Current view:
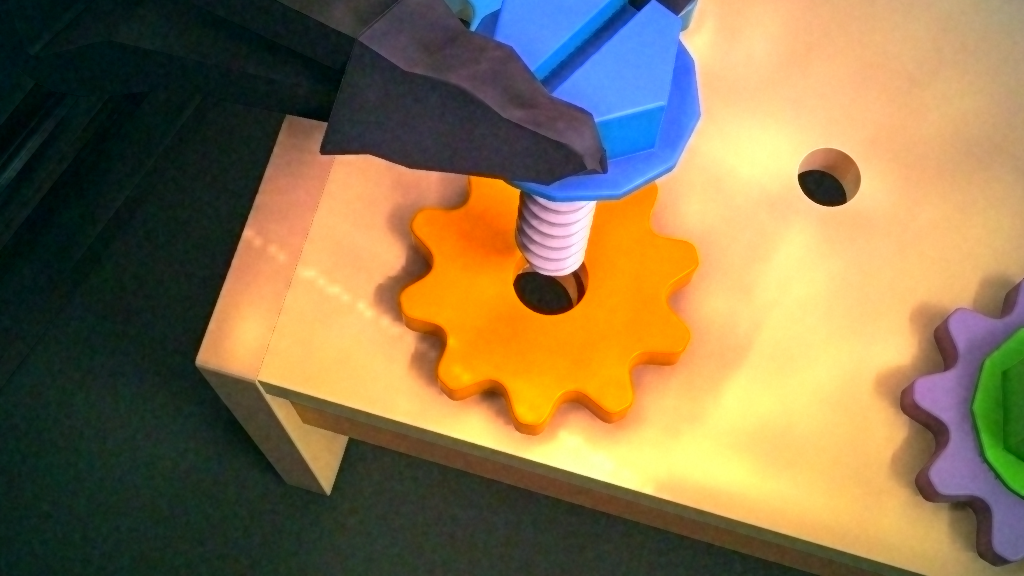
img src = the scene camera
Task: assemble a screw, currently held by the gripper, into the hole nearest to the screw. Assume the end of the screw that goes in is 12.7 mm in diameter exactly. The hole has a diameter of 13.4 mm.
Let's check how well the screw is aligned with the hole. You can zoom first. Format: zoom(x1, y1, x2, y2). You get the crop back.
zoom(450, 130, 660, 340)
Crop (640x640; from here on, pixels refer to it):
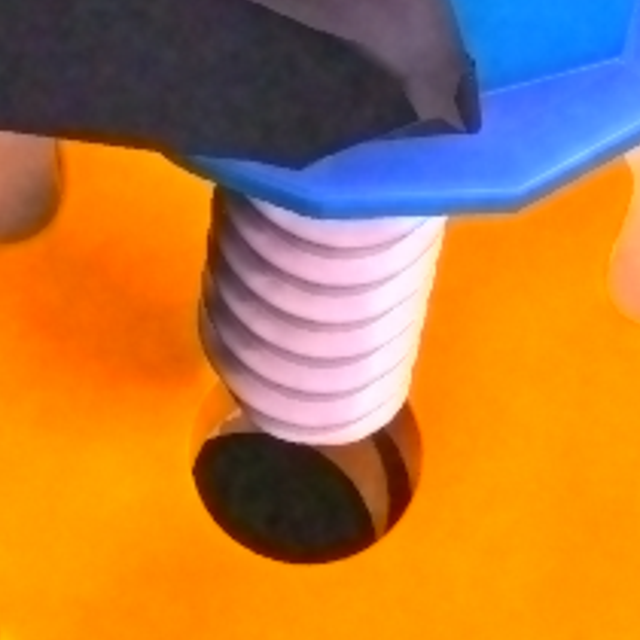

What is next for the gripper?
Tilt the screw's tail end 9.0 degrees nearer to the camera, pivoting on its lower end. Then push it straight in.

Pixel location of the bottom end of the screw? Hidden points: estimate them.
[312, 365]

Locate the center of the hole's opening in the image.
[305, 452]

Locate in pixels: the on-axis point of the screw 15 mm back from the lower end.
[336, 234]

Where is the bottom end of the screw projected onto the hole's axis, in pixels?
[316, 365]

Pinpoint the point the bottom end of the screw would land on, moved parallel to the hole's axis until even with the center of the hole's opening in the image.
[301, 452]

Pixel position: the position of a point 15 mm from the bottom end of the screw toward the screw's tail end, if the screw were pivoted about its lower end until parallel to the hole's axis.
[323, 274]

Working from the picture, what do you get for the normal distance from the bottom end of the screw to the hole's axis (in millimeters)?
0.2
